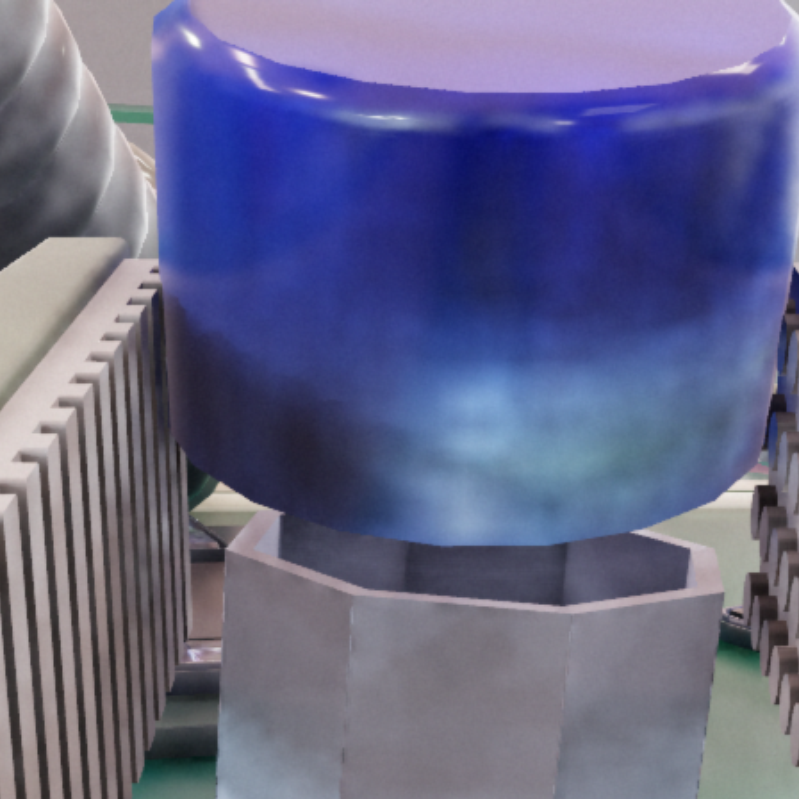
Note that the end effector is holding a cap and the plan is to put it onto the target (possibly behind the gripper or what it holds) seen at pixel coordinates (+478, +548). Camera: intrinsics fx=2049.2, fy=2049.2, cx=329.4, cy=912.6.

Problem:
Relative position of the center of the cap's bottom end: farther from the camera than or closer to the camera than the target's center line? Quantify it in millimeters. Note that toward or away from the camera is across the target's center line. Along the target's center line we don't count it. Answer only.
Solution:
farther, 5 mm
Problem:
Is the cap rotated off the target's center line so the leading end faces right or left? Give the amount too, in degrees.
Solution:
right, 1 degree
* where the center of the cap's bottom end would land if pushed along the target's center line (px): (453, 529)
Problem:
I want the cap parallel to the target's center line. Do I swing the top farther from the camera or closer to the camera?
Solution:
farther
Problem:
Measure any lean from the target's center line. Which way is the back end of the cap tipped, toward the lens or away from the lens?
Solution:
Toward the lens
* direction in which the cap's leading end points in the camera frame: [-0.02, 0.78, 0.62]
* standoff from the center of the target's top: 7 mm
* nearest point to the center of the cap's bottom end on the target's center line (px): (490, 418)
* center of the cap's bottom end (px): (464, 403)
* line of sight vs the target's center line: 78 degrees
